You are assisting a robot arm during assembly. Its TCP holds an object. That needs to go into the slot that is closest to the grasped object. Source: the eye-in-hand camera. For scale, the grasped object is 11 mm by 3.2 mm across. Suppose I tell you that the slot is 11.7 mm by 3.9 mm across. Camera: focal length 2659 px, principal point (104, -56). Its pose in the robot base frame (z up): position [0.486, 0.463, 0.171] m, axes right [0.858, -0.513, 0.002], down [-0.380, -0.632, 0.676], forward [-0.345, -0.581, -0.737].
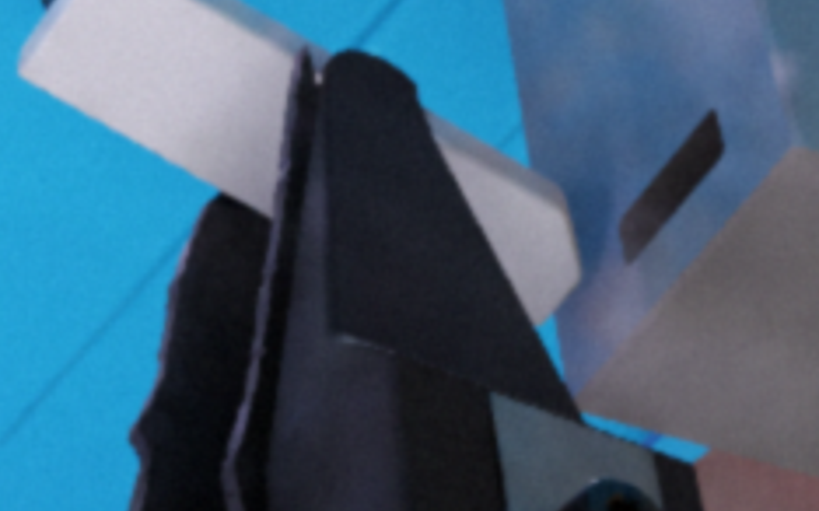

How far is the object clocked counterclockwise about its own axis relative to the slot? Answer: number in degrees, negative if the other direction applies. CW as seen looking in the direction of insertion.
+13
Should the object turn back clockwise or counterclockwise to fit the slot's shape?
clockwise
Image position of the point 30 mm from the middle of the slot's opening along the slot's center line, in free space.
(230, 56)
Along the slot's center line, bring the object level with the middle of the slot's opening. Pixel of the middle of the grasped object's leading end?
(585, 291)
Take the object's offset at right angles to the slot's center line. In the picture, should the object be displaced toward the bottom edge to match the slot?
No
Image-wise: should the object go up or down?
Up
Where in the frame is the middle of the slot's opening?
(669, 188)
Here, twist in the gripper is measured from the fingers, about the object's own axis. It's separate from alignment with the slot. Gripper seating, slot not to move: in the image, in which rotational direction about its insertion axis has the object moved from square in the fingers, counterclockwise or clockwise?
Counterclockwise
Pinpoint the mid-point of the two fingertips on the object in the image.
(295, 98)
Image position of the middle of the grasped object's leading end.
(565, 285)
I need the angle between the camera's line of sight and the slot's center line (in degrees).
62 degrees
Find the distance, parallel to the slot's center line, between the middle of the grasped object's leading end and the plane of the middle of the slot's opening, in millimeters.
1 mm
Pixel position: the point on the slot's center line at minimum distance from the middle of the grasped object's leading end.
(649, 182)
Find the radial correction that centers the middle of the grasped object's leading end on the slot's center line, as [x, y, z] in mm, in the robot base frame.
[8.5, 6.2, -0.1]
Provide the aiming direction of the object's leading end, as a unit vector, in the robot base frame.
[0.48, -0.85, 0.20]
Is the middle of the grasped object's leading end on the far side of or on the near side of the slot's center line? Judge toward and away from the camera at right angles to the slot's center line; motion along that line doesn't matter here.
Far side
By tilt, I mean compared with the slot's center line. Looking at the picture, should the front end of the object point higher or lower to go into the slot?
higher
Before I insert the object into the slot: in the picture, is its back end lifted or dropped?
Lifted
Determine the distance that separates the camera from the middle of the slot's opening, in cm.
16.9 cm
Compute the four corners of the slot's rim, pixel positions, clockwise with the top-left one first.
(714, 105), (725, 152), (626, 270), (617, 222)
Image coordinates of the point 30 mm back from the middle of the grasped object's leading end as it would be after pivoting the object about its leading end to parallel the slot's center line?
(137, 163)
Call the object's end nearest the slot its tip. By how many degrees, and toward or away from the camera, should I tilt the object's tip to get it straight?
4 degrees, away from the camera.
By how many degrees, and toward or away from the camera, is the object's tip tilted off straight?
4 degrees, toward the camera.
